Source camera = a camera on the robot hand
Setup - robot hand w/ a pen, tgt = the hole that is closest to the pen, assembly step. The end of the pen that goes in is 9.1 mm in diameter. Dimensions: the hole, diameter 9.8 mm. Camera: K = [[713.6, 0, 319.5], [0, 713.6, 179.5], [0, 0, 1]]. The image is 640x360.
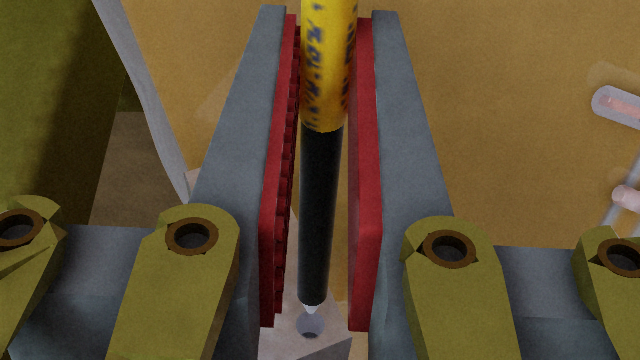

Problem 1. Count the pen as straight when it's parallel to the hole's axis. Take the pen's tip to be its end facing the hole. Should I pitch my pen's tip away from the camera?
Yes.

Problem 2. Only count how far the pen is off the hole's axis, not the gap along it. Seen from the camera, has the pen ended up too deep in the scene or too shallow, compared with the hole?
Too shallow

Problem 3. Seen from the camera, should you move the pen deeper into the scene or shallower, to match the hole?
Deeper

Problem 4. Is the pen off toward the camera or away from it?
toward
